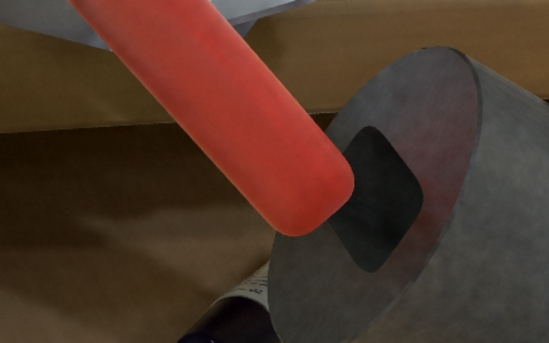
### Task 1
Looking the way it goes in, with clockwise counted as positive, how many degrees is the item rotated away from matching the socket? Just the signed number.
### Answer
-2
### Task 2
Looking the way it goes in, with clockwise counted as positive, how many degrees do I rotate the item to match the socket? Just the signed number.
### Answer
+2
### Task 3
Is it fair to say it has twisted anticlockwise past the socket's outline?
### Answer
Yes
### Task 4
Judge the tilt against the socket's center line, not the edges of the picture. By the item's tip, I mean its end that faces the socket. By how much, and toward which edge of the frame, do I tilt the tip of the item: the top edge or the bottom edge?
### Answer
17° toward the top edge
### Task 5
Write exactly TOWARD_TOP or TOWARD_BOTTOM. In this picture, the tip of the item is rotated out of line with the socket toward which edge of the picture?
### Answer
TOWARD_BOTTOM
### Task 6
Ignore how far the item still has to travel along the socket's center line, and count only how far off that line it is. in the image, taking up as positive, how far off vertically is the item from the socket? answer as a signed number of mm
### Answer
-5.3 mm
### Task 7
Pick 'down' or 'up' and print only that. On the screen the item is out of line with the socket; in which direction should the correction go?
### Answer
up
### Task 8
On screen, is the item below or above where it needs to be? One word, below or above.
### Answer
below
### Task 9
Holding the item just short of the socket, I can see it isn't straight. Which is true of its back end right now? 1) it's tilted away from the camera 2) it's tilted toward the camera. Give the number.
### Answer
2
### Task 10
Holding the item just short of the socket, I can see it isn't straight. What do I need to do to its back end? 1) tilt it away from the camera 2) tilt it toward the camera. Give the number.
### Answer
1
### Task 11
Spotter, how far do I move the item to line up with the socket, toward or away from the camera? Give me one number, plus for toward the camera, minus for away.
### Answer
+2.9 mm
